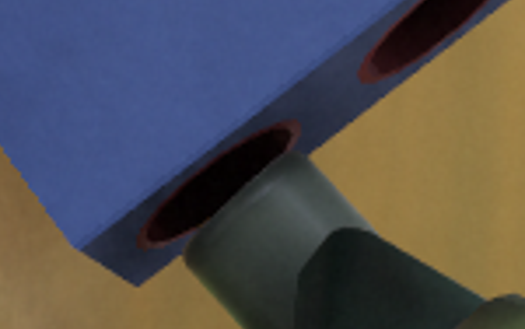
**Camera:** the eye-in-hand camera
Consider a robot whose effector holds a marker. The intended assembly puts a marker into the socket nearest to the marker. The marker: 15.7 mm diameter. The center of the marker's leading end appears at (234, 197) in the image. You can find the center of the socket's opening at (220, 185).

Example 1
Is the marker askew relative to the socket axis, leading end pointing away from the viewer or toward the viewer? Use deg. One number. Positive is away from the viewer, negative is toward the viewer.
-12
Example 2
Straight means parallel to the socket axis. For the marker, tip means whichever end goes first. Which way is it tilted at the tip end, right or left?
left
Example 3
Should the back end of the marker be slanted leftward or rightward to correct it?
It should be slanted leftward.
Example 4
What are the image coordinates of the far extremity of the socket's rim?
(232, 202)
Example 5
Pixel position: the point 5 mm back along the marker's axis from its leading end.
(269, 236)
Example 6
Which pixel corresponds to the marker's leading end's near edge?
(234, 195)
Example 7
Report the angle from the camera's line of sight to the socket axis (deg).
76 degrees
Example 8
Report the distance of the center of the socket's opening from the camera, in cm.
17.4 cm
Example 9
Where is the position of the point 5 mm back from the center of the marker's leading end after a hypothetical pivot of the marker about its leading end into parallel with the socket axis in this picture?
(265, 238)
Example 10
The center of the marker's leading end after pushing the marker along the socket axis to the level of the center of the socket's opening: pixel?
(223, 183)
